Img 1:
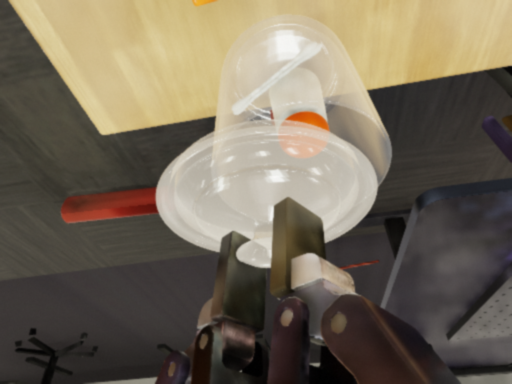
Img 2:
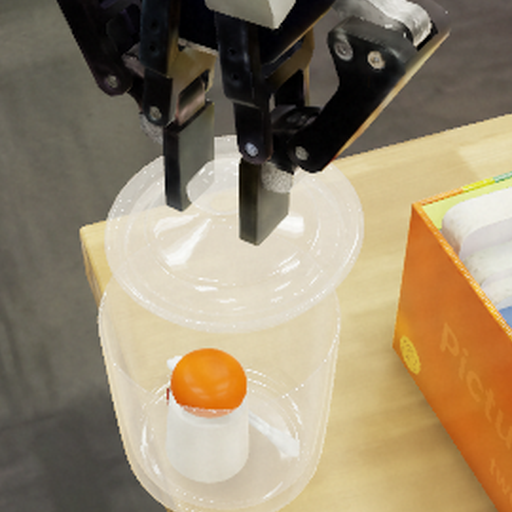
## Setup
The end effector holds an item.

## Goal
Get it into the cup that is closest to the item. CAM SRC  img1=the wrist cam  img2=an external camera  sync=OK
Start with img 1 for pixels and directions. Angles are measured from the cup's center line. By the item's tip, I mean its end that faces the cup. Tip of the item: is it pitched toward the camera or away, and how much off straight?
Toward, 4°

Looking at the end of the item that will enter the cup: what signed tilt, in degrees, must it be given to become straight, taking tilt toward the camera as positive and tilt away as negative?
-4°

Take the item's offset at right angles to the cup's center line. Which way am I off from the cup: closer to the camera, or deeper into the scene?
Closer to the camera.

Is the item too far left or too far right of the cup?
left

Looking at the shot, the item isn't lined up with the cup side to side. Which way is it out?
Left
